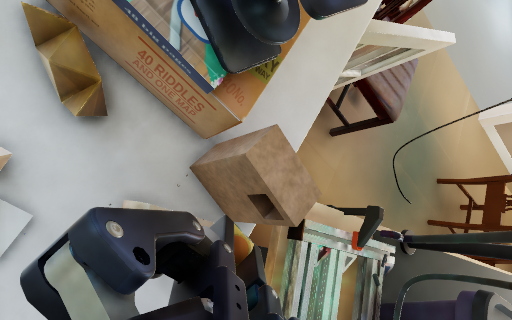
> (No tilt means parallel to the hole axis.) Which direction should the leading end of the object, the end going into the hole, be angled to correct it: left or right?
left
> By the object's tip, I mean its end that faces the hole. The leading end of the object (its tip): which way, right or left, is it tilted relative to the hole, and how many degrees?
Right, 4°
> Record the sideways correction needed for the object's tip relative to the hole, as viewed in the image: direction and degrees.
Left, 4°
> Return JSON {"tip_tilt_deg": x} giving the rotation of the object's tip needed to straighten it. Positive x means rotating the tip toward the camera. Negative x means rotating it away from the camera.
{"tip_tilt_deg": -23}
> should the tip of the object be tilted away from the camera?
yes
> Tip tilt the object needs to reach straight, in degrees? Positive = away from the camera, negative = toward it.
+23°
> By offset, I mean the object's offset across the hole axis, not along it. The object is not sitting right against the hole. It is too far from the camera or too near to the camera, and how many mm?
Too far from the camera, by 5.3 mm.
